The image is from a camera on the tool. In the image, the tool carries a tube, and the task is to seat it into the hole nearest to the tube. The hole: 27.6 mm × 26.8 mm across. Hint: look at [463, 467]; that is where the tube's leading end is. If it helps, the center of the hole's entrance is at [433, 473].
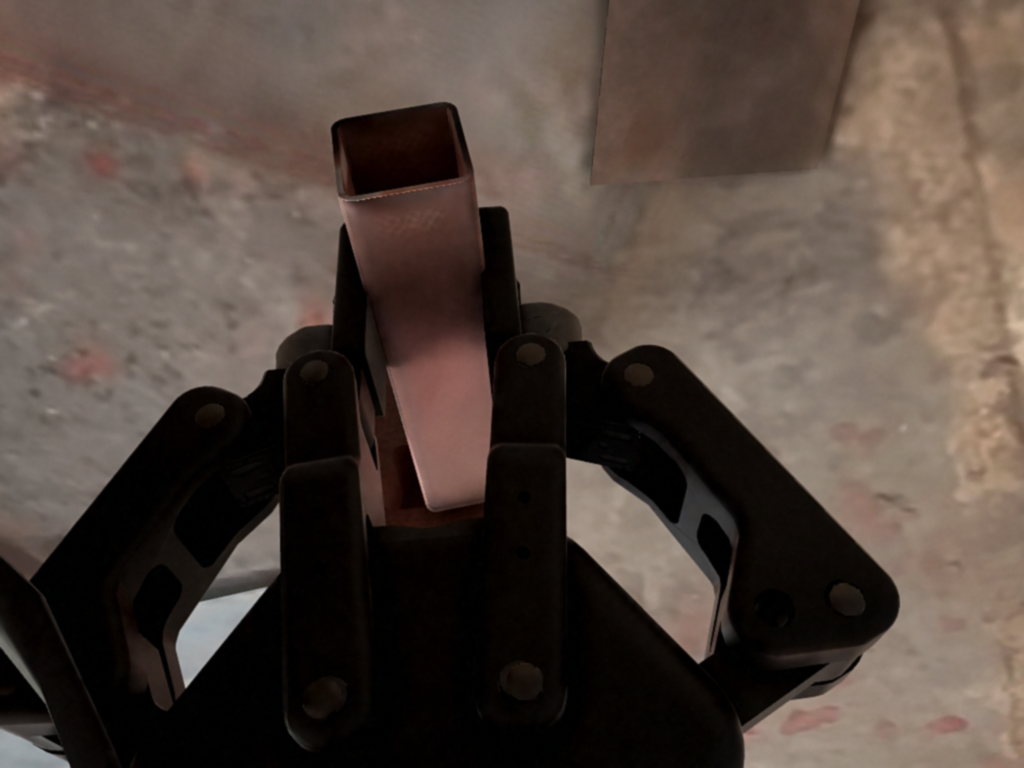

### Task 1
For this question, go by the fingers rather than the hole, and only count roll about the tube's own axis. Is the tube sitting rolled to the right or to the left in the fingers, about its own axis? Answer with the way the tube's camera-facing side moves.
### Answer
Right

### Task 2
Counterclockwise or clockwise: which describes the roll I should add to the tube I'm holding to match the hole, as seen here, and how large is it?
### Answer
Clockwise, 10°.

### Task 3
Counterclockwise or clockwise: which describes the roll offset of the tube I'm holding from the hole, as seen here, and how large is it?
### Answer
Counterclockwise, 10°.

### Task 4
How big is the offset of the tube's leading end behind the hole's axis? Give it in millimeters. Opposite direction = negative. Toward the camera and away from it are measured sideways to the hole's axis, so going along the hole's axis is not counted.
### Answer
-6.0

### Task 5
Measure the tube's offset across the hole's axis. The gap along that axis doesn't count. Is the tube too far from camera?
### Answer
No

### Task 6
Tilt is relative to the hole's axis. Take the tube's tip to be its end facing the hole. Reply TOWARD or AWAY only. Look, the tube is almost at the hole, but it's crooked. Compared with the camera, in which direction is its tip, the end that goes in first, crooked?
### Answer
AWAY

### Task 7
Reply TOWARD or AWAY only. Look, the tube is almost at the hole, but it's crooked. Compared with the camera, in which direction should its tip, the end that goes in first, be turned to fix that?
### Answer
TOWARD

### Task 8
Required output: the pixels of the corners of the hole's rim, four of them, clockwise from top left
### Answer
[393, 446], [480, 438], [477, 502], [381, 510]

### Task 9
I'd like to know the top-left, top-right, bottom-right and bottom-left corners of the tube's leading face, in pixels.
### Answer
[416, 440], [497, 424], [513, 496], [427, 514]

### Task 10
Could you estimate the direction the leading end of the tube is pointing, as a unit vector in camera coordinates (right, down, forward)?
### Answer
[0.06, 0.61, 0.79]

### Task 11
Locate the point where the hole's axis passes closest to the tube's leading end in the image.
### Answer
[430, 460]

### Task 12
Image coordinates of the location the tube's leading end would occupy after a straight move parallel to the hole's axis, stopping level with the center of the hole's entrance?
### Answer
[465, 480]
